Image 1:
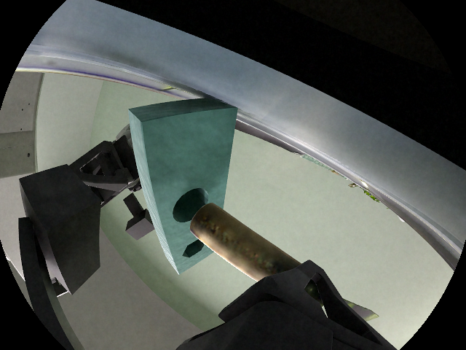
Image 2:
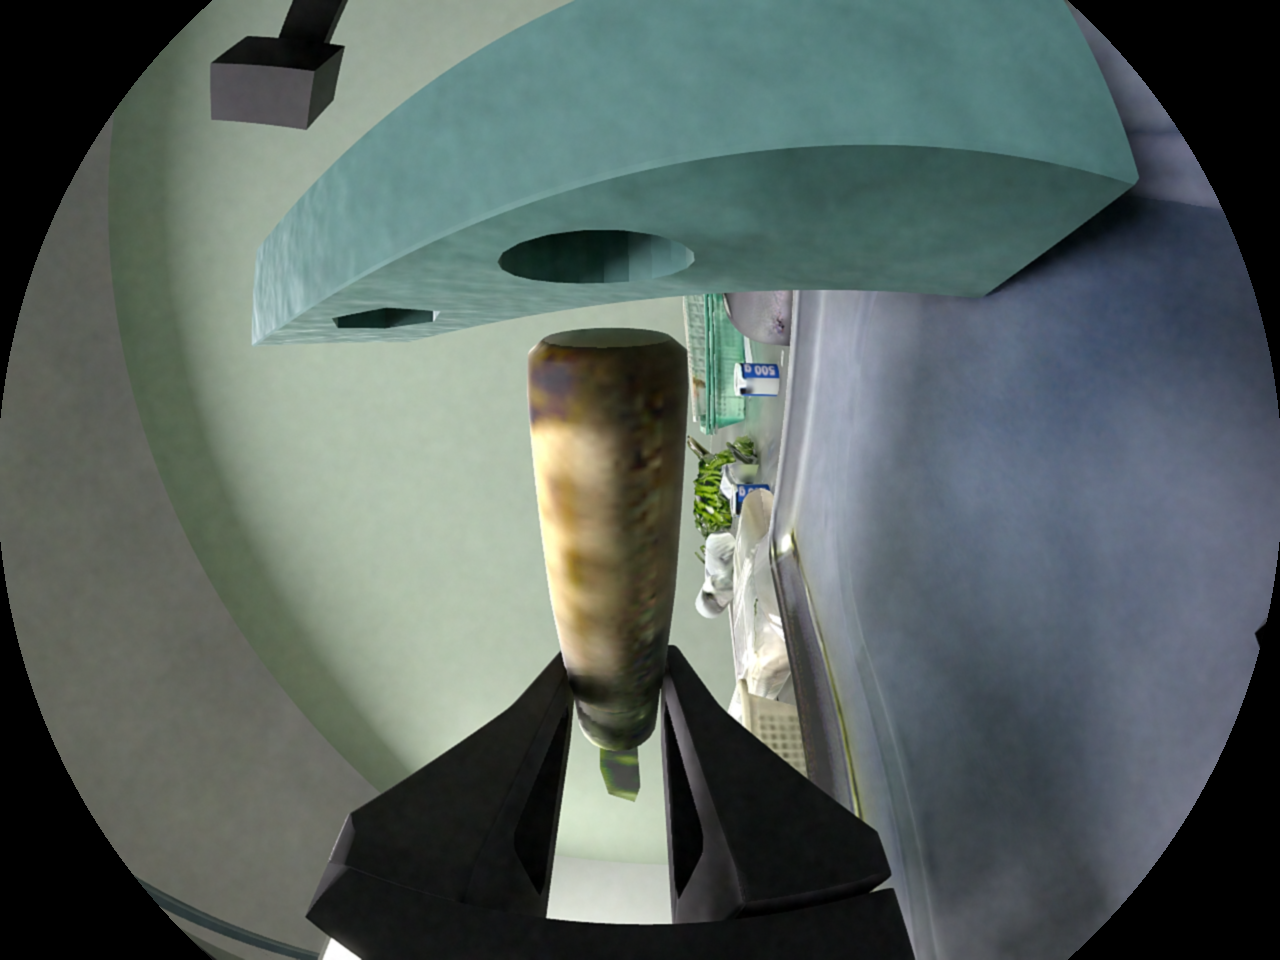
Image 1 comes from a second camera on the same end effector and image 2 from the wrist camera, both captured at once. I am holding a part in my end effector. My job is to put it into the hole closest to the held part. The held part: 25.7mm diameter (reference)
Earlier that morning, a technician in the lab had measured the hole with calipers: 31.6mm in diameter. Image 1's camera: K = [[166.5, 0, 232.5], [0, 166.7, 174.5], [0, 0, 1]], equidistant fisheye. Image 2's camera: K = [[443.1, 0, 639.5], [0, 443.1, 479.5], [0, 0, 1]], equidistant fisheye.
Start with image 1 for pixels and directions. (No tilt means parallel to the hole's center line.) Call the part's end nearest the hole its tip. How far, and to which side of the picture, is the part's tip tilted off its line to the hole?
8° to the left

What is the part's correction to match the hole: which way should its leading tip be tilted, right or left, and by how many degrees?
Right, 8 degrees

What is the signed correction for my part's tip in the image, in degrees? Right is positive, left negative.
8°

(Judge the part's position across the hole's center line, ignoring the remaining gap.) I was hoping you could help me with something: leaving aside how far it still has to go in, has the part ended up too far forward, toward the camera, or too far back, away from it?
forward

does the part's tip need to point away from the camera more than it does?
yes
